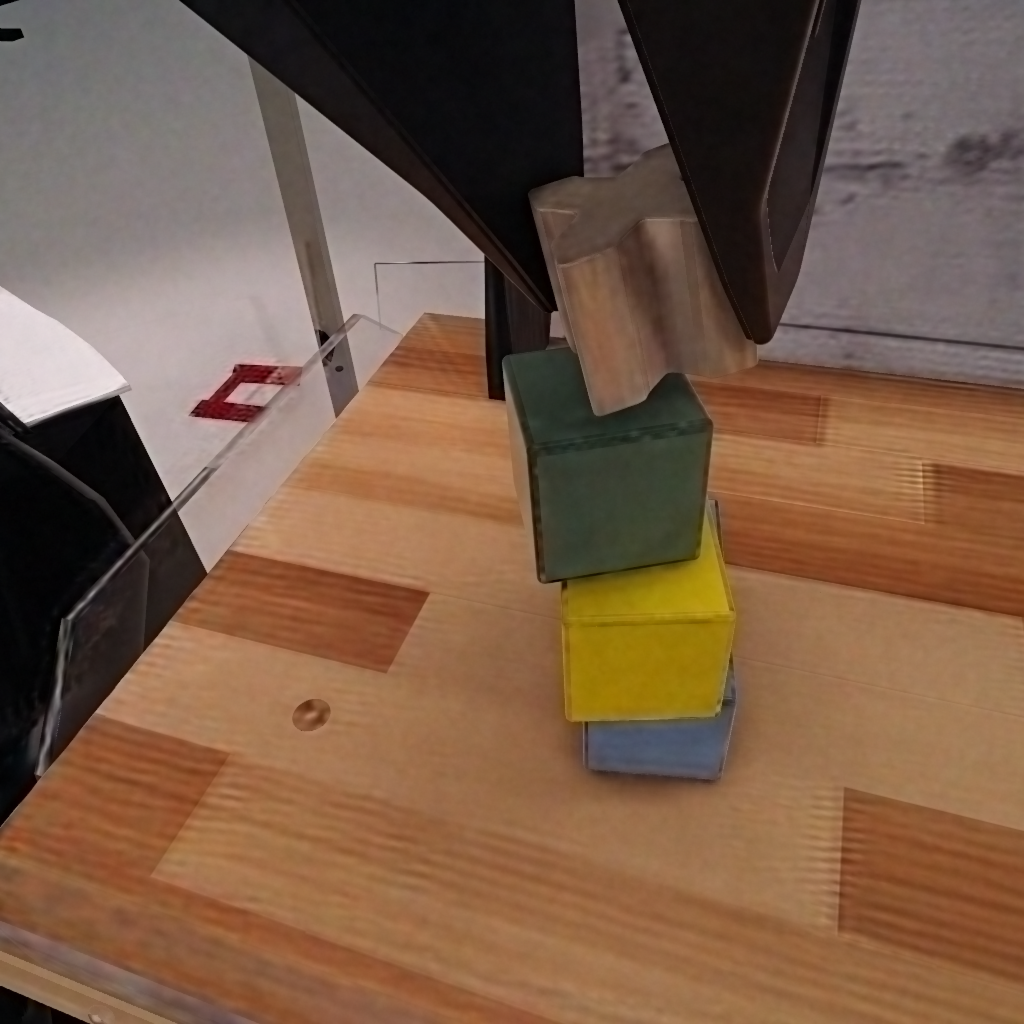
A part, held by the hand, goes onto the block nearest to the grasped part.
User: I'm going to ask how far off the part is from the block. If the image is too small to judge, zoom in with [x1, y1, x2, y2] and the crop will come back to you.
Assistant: [410, 110, 920, 620]
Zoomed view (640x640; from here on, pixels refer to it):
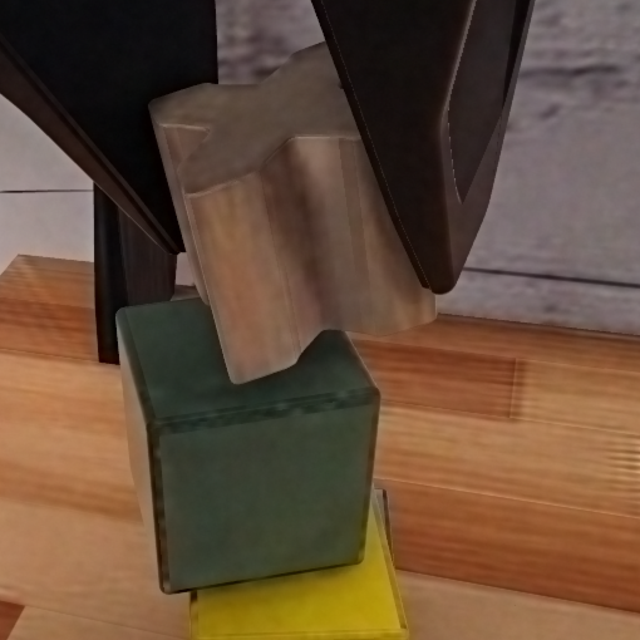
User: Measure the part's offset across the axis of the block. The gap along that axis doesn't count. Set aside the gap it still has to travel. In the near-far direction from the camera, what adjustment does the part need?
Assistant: Move it farther from the camera.
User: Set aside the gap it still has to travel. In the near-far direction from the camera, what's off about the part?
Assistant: It's too near the camera.
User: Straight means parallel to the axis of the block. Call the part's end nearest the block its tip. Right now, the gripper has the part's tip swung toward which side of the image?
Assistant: Right
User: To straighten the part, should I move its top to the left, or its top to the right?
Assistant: Top to the right
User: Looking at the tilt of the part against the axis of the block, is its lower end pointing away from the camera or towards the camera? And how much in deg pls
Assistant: 5 degrees away
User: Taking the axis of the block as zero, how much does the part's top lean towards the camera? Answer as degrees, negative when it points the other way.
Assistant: 5
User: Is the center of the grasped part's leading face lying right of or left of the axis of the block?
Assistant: Right
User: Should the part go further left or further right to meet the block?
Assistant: left
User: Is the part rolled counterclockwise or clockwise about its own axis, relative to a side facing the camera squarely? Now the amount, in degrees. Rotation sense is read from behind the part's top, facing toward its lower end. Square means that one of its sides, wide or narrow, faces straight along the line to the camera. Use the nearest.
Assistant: 11 degrees counterclockwise
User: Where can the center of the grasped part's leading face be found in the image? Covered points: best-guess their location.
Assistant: (308, 299)
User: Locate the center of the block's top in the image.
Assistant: (240, 345)
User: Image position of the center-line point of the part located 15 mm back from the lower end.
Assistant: (289, 190)
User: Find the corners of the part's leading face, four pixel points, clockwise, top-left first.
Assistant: (190, 281), (374, 220), (445, 320), (233, 388)
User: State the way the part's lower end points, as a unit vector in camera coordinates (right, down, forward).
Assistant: [0.26, 0.68, 0.69]
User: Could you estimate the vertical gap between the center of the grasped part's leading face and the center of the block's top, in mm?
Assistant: 8.1
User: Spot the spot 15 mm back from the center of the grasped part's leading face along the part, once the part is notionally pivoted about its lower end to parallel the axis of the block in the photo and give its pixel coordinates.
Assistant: (315, 182)
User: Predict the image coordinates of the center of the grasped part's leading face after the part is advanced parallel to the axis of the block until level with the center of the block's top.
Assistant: (305, 355)
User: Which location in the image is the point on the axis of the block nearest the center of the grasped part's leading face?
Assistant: (240, 290)
